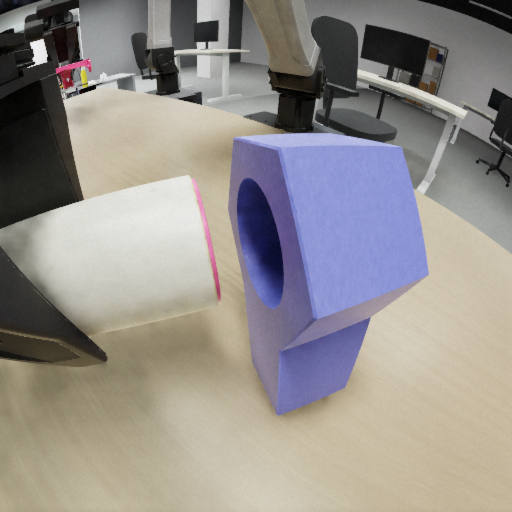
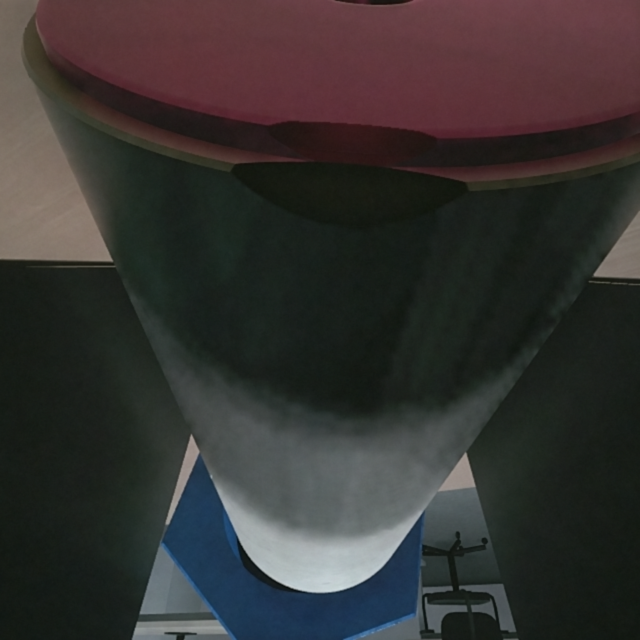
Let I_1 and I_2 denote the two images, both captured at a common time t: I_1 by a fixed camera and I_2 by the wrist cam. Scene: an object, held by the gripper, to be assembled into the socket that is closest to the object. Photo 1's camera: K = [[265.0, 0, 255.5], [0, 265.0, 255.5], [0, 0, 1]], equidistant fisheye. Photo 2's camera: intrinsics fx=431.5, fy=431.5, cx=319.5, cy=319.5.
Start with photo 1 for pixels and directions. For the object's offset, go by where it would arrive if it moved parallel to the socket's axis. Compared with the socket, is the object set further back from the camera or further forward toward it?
Further back

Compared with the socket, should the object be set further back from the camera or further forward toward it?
Further forward

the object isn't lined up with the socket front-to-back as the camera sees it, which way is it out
back, away from the camera

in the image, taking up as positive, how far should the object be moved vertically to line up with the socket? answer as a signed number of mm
-4.6 mm

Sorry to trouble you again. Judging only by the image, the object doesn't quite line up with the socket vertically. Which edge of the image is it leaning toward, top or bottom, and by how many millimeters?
Top, 4.6 mm
